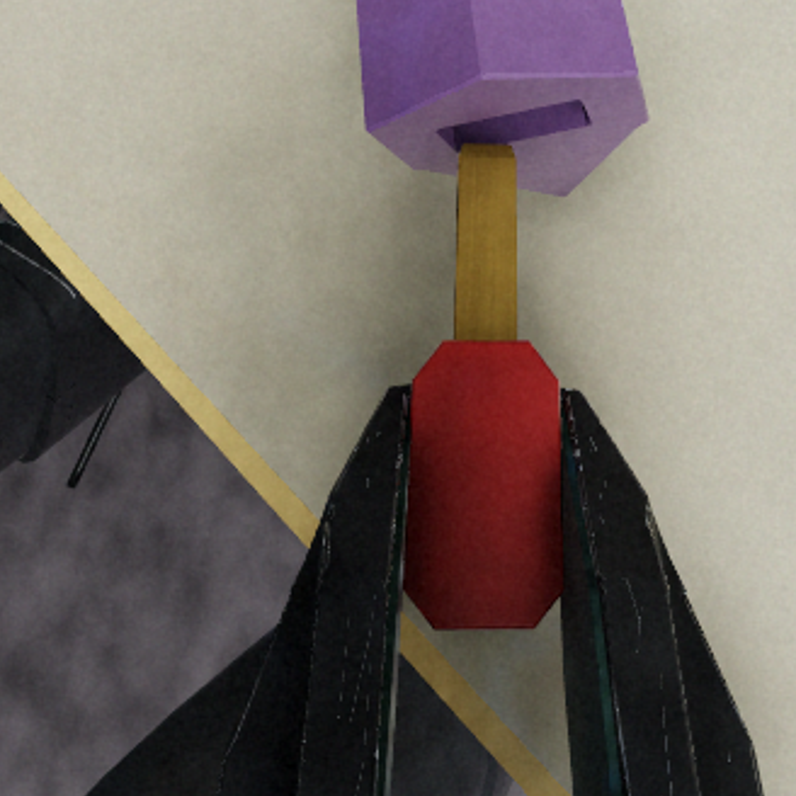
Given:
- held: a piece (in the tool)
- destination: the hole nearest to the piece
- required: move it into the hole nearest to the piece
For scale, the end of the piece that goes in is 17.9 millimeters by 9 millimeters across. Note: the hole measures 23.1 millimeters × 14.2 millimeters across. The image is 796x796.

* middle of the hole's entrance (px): [515, 127]
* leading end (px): [486, 144]
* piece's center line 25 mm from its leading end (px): [485, 316]
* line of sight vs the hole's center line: 72 deg
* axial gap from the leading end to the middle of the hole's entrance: 2 mm
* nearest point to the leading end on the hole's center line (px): [517, 141]
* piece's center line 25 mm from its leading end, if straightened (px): [510, 314]
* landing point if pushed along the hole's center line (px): [484, 131]
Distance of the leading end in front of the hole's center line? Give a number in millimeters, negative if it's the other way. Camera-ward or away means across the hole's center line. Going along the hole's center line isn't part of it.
1
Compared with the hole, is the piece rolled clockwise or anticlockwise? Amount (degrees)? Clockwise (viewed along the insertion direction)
16 deg clockwise
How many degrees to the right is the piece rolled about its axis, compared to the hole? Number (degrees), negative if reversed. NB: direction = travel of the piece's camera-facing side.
16
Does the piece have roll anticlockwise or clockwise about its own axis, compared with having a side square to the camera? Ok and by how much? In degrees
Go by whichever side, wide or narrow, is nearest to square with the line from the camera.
2 deg clockwise
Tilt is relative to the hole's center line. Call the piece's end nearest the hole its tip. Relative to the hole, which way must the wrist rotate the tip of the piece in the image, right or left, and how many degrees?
Left, 8 degrees
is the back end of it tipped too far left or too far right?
left
